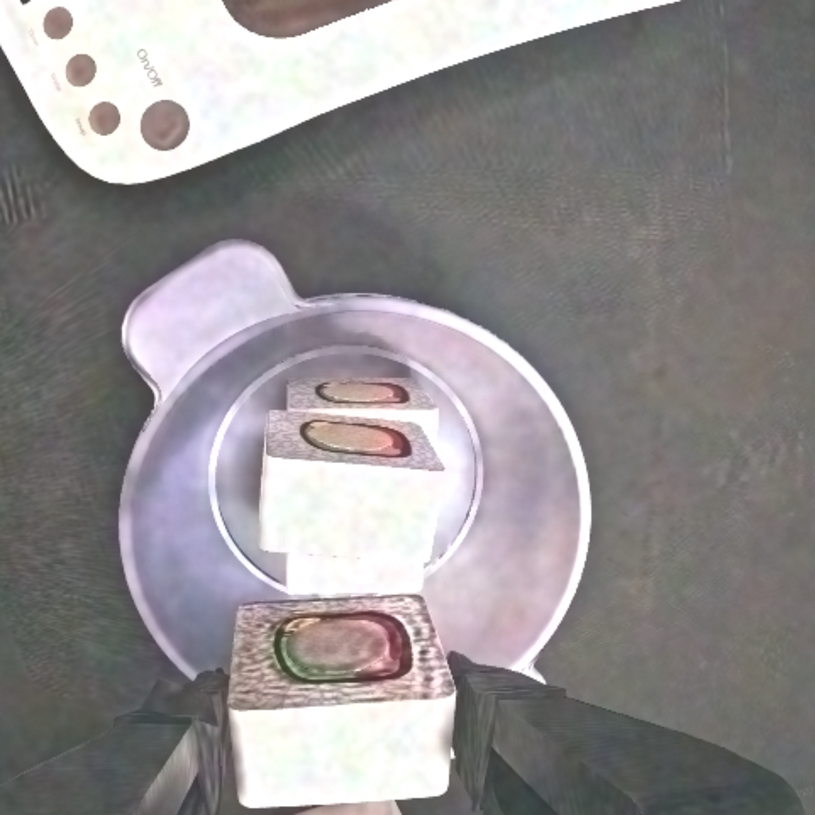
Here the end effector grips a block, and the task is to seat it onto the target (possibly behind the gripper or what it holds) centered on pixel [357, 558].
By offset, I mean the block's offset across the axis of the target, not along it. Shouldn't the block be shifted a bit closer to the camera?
No
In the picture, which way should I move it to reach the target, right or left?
right
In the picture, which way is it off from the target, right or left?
left
